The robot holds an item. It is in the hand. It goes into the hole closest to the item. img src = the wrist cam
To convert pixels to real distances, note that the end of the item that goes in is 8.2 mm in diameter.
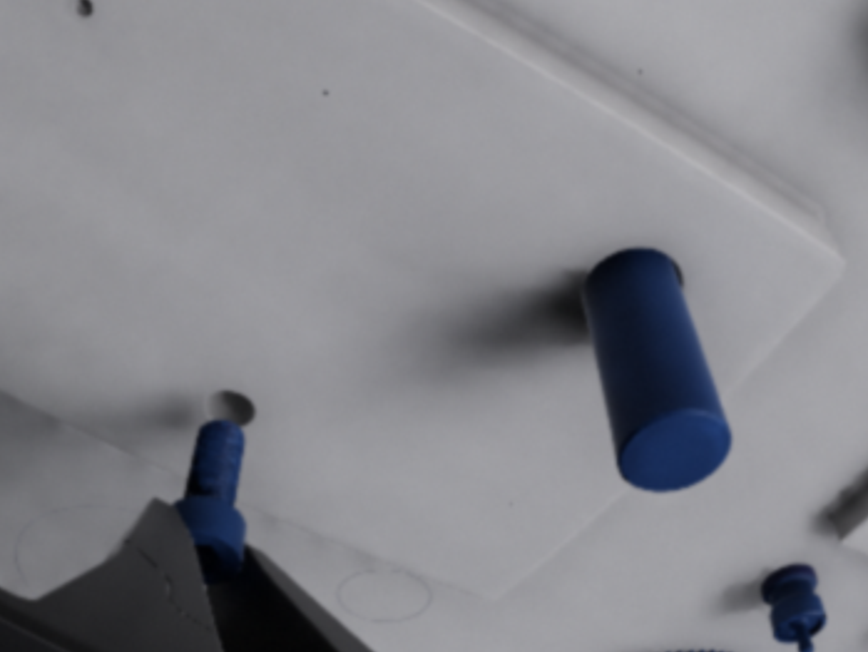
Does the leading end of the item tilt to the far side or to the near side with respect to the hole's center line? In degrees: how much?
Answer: 4° to the far side

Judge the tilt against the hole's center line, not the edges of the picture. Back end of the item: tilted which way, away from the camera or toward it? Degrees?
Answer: Toward the camera, 4°

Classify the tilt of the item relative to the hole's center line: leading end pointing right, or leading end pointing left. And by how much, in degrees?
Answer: 2° left

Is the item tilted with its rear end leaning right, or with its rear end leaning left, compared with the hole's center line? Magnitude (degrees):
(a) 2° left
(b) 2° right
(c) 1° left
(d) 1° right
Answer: b

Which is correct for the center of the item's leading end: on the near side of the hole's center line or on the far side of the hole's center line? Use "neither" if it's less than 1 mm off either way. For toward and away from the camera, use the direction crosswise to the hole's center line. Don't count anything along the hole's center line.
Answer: Near side

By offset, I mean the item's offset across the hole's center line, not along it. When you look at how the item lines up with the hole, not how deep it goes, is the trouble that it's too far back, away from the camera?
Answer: No
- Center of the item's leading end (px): (221, 436)
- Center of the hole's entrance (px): (229, 409)
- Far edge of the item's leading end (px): (217, 453)
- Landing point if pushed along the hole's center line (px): (230, 400)
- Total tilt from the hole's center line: 4°
